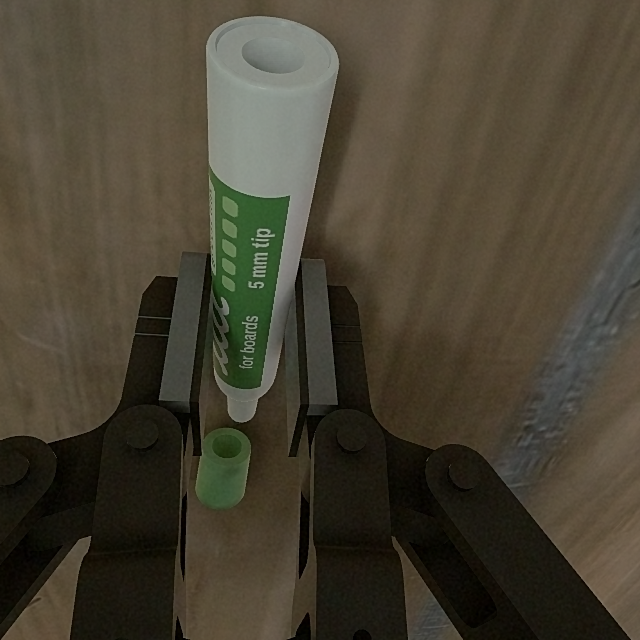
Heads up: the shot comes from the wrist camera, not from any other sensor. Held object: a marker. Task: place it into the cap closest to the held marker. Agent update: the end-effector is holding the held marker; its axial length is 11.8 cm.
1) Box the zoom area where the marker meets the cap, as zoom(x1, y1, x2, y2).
zoom(170, 340, 380, 550)
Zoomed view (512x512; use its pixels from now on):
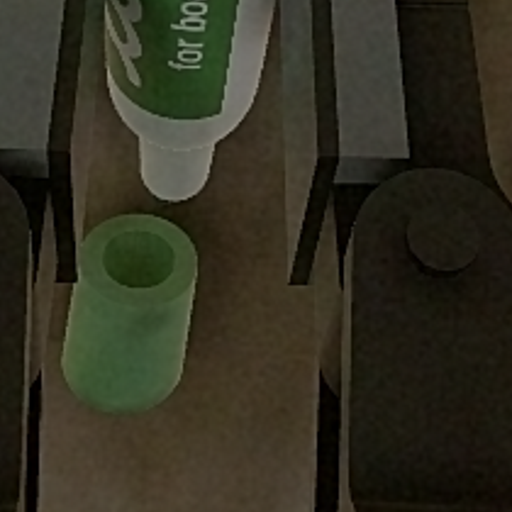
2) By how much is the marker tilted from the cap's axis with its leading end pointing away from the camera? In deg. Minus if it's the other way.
16
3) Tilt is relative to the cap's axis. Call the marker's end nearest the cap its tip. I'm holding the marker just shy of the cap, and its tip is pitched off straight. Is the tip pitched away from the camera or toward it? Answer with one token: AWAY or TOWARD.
AWAY
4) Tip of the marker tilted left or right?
Right
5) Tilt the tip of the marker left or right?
Left
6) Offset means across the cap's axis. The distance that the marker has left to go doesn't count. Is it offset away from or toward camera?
Toward
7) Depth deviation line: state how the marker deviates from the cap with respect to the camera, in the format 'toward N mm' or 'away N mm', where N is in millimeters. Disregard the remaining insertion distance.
toward 3.2 mm
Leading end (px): [165, 198]
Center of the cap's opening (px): [138, 258]
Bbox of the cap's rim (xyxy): [102, 230, 175, 288]
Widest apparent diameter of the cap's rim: 73 px
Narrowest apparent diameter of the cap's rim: 57 px
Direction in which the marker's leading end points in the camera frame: [-0.15, 0.57, 0.81]
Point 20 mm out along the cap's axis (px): [154, 155]
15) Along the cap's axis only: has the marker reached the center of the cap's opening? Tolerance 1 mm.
No
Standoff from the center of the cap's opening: 16.0 mm
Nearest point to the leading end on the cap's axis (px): [151, 177]
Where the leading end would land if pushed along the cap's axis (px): [152, 280]
